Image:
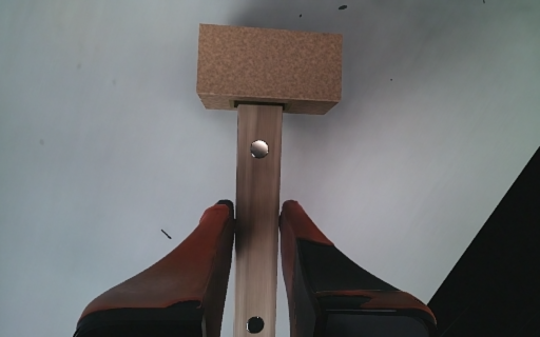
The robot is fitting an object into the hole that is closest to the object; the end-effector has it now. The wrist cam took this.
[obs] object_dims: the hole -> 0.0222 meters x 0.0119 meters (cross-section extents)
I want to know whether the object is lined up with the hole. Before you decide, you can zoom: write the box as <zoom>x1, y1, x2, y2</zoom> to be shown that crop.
<zoom>150, 40, 390, 280</zoom>
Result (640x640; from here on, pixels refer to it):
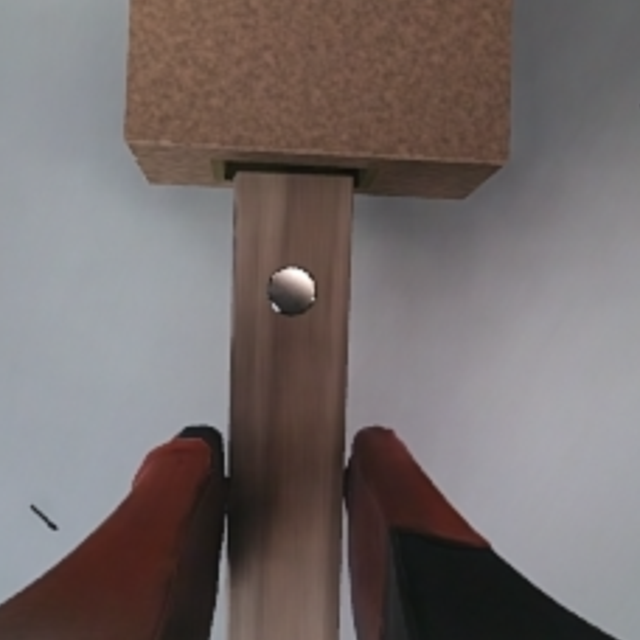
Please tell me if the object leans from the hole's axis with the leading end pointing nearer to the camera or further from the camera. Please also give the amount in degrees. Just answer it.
Nearer, 7°
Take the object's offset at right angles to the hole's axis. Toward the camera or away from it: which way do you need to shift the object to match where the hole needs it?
Away
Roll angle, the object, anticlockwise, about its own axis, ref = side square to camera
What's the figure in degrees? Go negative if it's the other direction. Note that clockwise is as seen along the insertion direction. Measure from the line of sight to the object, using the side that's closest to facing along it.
-8
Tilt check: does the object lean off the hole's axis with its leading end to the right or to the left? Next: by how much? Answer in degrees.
0°
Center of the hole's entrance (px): (294, 174)
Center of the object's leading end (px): (292, 175)
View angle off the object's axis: 83°
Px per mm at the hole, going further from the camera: 1.6
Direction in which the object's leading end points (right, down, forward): [0.03, -1.00, -0.08]
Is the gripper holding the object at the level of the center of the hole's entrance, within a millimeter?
Yes
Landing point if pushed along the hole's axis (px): (293, 169)
